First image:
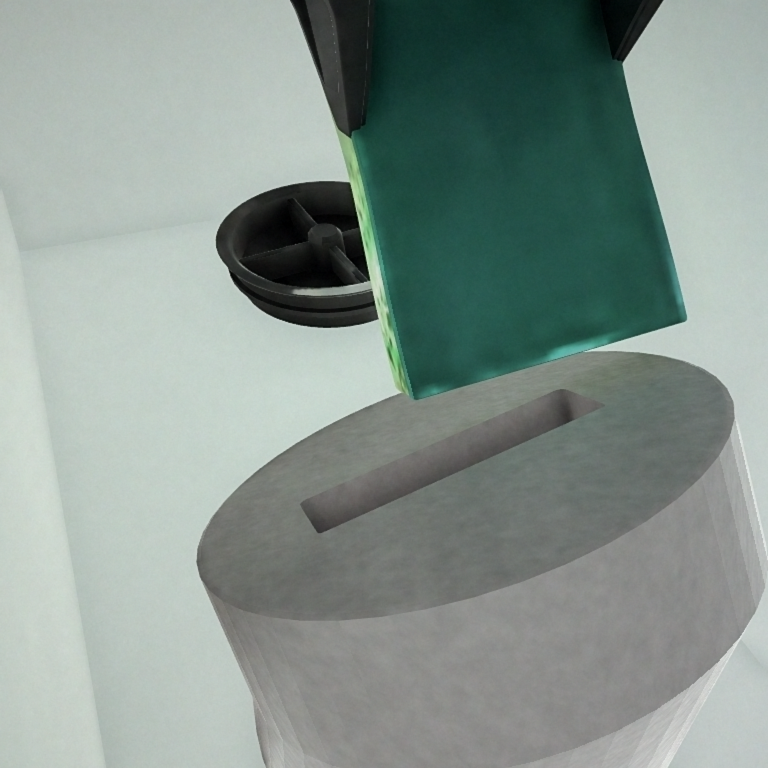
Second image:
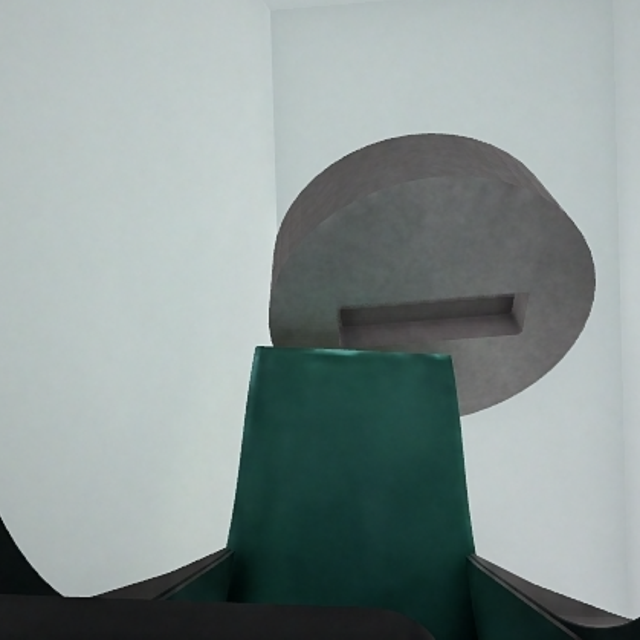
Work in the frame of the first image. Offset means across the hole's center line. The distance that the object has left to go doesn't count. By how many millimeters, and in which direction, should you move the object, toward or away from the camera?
19 mm toward the camera
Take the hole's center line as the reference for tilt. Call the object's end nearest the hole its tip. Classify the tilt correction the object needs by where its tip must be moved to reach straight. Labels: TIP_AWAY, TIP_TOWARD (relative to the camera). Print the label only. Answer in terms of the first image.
TIP_AWAY
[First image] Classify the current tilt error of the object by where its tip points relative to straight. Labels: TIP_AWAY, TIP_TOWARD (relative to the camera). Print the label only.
TIP_TOWARD
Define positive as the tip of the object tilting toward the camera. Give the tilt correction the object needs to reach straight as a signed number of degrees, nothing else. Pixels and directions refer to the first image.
-8
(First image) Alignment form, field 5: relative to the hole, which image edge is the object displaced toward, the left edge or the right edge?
Right edge
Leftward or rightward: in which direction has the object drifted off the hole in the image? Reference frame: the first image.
Rightward
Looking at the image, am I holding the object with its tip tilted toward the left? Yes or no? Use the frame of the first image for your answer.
Yes
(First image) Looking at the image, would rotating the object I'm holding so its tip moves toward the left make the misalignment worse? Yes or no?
Yes
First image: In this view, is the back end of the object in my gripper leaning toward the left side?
No
